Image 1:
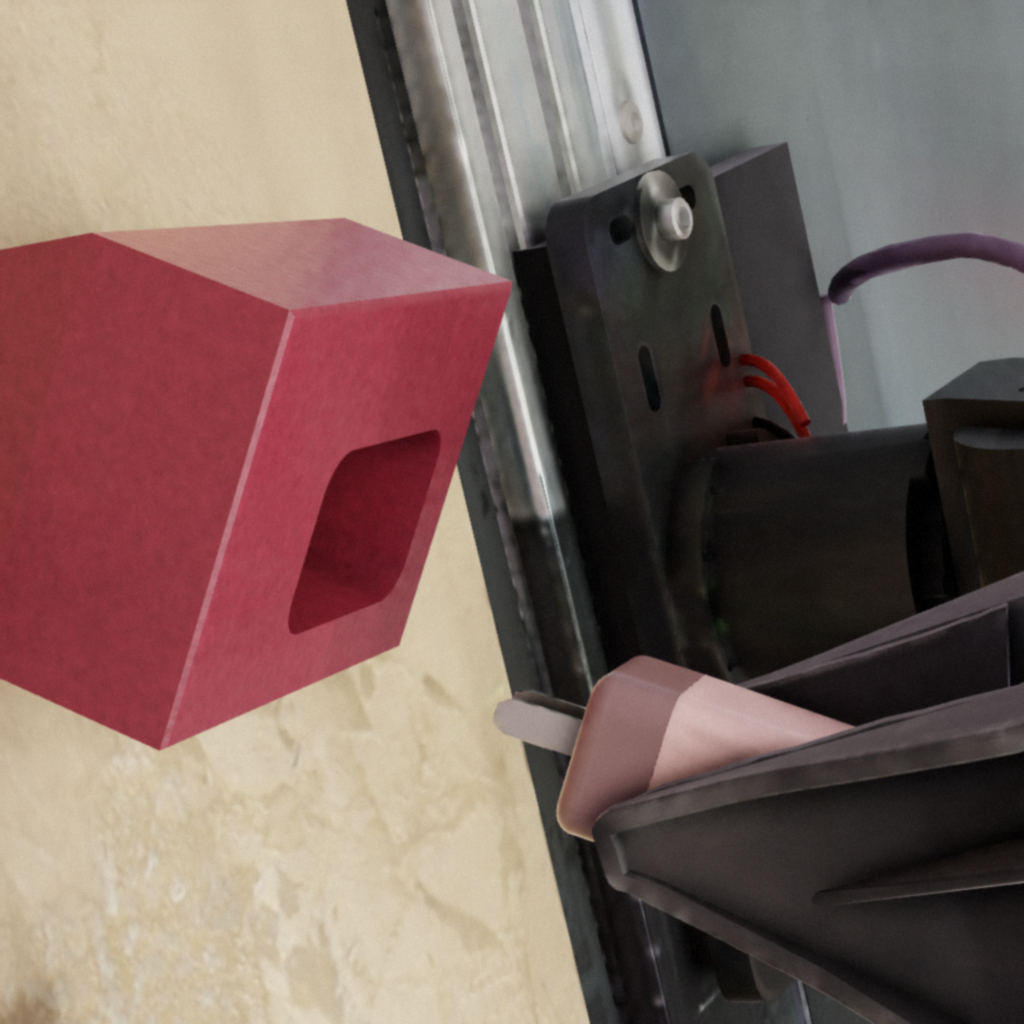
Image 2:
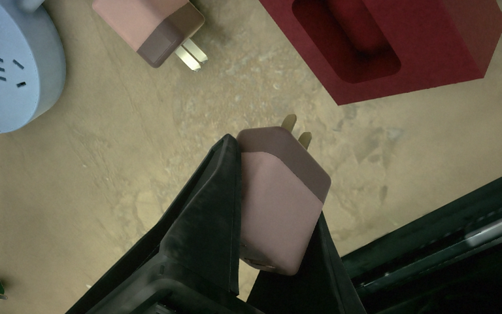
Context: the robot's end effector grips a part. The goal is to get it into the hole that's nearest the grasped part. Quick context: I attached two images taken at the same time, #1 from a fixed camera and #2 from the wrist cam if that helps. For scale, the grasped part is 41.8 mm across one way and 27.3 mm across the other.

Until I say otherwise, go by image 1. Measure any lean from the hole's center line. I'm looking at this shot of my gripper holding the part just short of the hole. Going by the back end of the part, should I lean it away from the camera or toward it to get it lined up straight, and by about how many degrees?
Toward the camera, 6°
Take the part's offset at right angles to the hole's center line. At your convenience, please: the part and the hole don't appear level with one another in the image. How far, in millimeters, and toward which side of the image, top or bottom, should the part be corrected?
Toward the top, 18.4 mm
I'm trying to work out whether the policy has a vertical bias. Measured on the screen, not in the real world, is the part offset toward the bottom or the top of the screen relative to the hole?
Bottom
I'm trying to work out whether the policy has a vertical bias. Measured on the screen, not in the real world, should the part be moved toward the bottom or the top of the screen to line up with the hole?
Top
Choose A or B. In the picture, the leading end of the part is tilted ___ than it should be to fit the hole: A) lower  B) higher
A
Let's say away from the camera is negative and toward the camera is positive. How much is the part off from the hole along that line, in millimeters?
-25.9 mm
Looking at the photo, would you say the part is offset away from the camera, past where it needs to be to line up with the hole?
Yes
